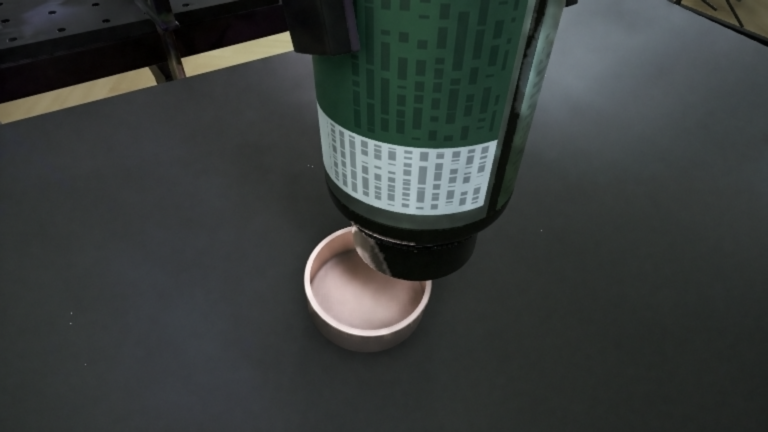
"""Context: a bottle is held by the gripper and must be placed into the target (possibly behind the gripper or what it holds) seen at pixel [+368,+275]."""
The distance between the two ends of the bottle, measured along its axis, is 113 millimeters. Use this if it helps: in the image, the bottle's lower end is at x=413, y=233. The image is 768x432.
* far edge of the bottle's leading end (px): x=418, y=195

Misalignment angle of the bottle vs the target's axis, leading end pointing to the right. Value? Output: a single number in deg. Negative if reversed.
+5

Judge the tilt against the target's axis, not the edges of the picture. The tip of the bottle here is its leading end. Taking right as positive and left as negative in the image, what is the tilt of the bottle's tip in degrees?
5°

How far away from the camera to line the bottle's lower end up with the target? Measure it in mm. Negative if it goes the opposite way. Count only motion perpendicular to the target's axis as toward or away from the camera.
-8.8

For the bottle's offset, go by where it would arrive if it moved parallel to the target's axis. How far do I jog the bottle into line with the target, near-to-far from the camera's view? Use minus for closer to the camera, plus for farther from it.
-8.8 mm

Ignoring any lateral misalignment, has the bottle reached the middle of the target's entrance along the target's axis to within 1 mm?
no
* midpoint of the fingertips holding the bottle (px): x=443, y=51
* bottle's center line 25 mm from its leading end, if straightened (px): x=423, y=190
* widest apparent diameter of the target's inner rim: 117 px
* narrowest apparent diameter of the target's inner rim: 100 px
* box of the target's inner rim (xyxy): [309, 228, 426, 330]
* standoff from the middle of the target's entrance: 21.4 mm
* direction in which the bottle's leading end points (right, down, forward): [-0.01, 0.74, 0.67]
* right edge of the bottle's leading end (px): x=475, y=239
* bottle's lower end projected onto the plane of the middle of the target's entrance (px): x=407, y=263
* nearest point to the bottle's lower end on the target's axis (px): x=371, y=245

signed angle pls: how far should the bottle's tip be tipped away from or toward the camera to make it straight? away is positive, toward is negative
+8°
